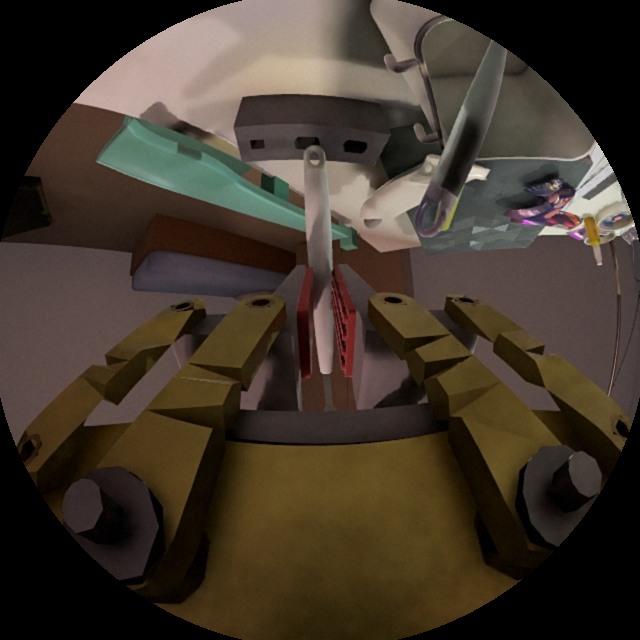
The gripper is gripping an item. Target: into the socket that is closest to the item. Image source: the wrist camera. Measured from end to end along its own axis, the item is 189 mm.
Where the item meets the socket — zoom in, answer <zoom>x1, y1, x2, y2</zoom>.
<zoom>270, 130, 370, 230</zoom>
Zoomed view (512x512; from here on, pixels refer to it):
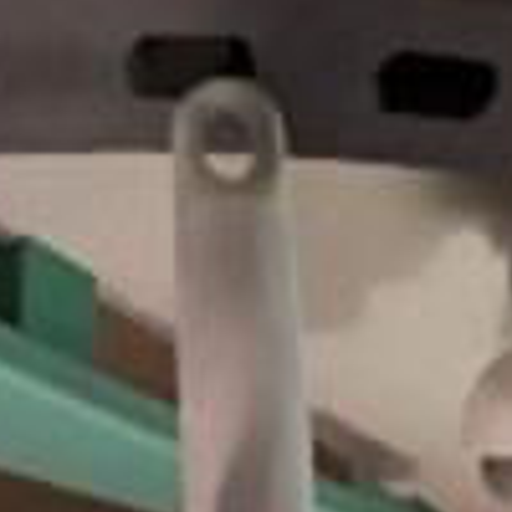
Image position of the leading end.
(223, 86)
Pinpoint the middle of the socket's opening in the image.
(189, 68)
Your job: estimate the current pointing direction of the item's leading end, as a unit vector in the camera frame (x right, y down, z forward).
[-0.05, -1.00, 0.02]
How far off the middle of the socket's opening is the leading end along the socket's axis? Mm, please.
4.3 mm
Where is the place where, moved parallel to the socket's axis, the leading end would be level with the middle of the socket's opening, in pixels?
(223, 65)
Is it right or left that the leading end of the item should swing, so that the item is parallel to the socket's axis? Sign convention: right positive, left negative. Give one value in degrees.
+1
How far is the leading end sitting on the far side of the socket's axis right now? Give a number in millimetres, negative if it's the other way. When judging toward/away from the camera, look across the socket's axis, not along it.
-0.4
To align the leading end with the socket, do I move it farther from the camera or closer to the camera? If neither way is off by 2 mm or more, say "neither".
neither
